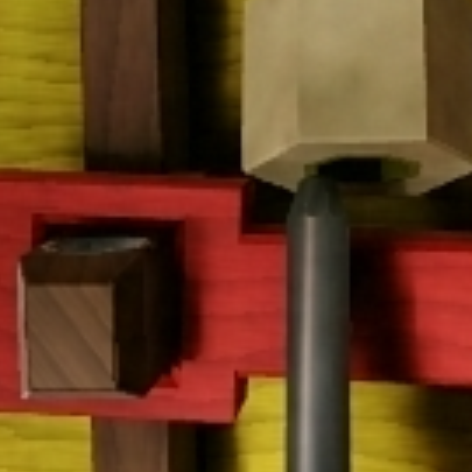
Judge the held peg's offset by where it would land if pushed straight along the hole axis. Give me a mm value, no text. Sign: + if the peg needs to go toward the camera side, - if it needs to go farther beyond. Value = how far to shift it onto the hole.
-2.5
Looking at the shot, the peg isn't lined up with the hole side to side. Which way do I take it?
Right
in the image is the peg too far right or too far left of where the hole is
too far left
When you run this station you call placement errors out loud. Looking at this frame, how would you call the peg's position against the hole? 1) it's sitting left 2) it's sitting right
1
